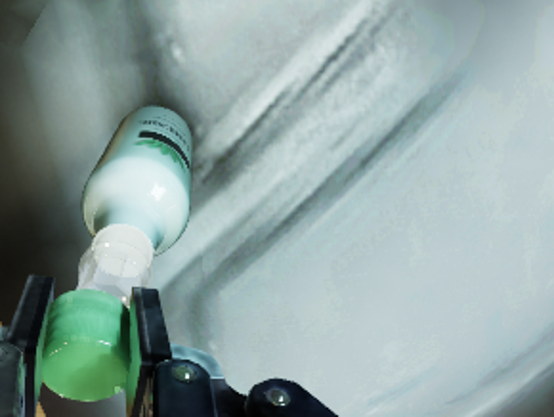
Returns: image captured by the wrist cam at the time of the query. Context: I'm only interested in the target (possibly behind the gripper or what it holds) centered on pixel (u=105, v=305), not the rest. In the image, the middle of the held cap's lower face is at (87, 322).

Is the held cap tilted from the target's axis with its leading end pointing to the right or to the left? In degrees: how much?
left, 11°
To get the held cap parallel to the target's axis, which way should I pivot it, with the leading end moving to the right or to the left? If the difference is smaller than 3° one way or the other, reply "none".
right
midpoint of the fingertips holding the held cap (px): (90, 310)
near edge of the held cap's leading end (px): (98, 289)
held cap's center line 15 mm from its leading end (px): (85, 360)
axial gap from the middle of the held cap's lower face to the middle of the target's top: 11.9 mm
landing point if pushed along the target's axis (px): (96, 297)
